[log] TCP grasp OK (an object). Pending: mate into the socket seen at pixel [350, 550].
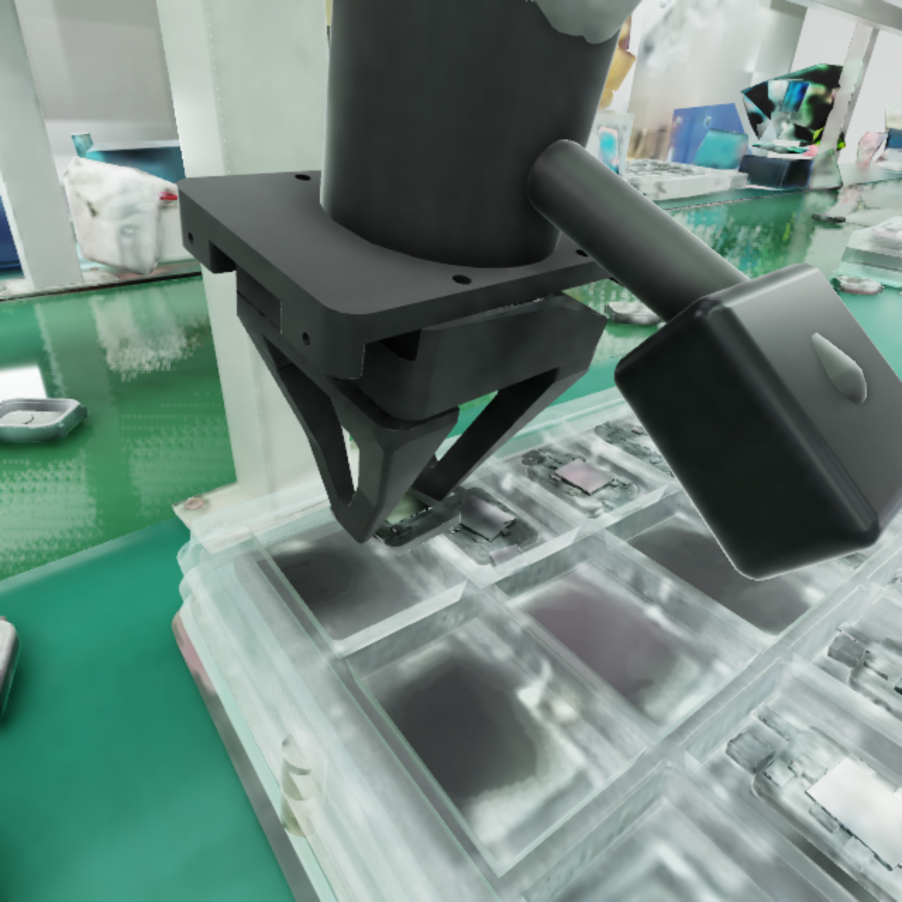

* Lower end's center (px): (394,518)
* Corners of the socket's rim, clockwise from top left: (245,523), (363,484), (466,579), (333,642)
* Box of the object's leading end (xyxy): [327, 485, 464, 558]
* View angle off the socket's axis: 51°
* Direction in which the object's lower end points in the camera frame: [0.05, 0.91, 0.42]
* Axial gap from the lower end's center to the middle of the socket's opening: 4.0 mm
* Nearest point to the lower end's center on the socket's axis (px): (350,540)
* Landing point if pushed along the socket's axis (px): (394,527)
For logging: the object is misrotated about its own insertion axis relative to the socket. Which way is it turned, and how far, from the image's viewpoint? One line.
counterclockwise 6 degrees
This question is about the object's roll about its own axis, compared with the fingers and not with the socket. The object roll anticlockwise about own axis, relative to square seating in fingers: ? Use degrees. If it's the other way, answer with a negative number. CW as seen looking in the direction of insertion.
-1
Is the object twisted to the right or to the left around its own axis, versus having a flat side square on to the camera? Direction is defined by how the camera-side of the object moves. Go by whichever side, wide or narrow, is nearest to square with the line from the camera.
Right
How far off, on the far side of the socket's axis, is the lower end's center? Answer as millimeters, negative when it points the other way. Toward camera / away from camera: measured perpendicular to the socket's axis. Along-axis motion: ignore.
11.1
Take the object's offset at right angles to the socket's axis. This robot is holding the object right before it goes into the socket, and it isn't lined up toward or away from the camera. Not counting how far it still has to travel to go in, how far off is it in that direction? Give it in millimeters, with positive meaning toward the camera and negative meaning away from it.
-11.1 mm
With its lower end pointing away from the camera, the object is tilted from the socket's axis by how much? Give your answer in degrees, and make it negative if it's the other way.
-5
